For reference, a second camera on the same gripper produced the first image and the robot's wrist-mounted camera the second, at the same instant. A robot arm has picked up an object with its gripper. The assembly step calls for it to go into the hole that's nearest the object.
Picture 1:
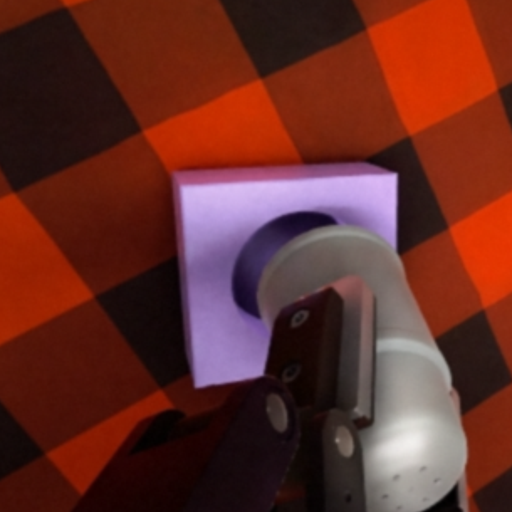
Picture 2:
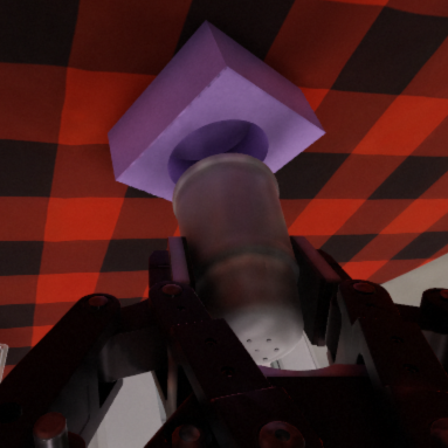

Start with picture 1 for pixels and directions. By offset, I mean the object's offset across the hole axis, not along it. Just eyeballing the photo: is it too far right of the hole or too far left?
It's too far right.
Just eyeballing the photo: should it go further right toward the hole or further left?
It should go further left.
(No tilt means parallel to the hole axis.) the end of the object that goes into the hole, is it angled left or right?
right
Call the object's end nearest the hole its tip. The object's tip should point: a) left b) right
a
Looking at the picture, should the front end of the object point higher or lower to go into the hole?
lower
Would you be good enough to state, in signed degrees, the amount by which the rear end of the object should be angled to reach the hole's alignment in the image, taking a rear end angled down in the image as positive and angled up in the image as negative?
-16°
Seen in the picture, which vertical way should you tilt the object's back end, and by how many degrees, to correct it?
Up, 16°
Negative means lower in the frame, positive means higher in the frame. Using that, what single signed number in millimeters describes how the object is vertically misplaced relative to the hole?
+2 mm
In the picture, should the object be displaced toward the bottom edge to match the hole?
Yes
